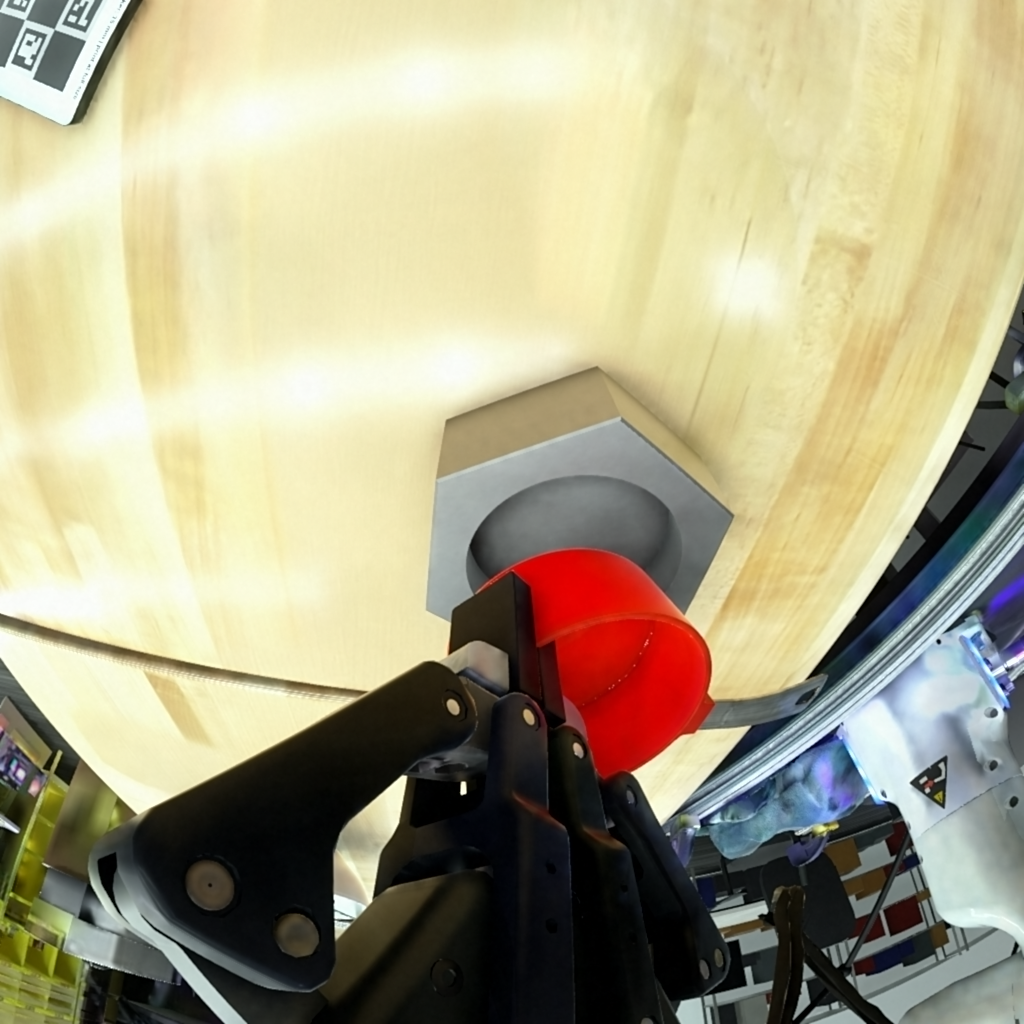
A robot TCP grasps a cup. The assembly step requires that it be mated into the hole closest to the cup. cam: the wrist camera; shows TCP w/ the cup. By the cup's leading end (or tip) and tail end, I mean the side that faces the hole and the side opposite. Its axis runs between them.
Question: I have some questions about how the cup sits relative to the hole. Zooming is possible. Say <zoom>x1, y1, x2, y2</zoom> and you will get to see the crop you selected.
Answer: <zoom>370, 350, 800, 780</zoom>
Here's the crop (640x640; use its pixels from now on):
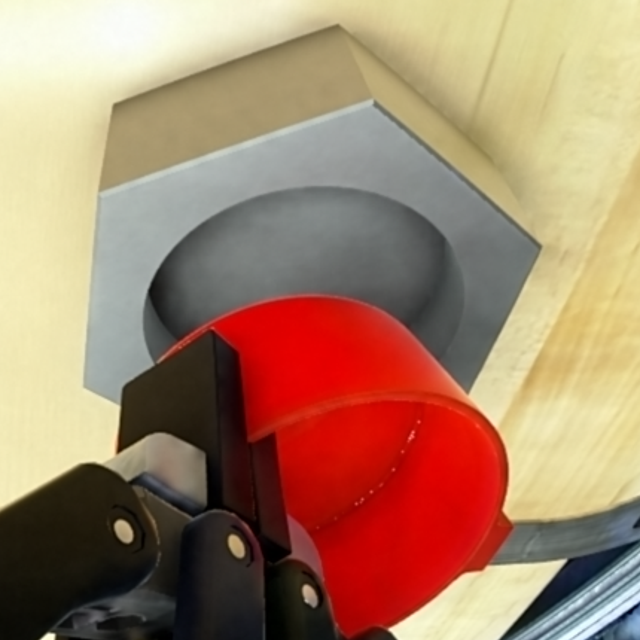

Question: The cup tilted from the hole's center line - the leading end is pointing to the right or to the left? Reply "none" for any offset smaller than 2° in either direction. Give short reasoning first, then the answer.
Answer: Leading end at (276, 432)
30 mm back along its center line: (324, 532)
If it were straight, that would be at (289, 552)
The difference has a component of 37.5 px to the right
At about 5.35 px/mm, that's 37.5 / 5.35 = 7.0 mm
Its tail end leans asin(7.0 / 30) = 13° that way, so its leading end points to the left
=> Left

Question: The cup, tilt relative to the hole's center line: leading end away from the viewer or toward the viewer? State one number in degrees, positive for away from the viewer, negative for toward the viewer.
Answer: 7

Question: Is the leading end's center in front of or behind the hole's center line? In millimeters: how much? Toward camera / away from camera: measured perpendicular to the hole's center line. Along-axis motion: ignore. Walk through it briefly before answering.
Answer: Leading end at (276, 432), hole at (306, 323)
Gap along the axis ≈ 20.6 mm
Pushed straight in, it lands at (268, 363)
Its miss has a component of 34.1 px away from the viewer
Scale that way ≈ 3.12 px/mm
Offset = 34.1 / 3.12 = 10.9 mm
=> Behind, 10.9 mm
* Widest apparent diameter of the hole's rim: 325 px
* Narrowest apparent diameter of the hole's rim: 238 px
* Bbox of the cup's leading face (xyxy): [115, 292, 422, 542]
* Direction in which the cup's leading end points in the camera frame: [-0.24, -0.44, 0.86]
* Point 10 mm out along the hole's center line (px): (312, 355)
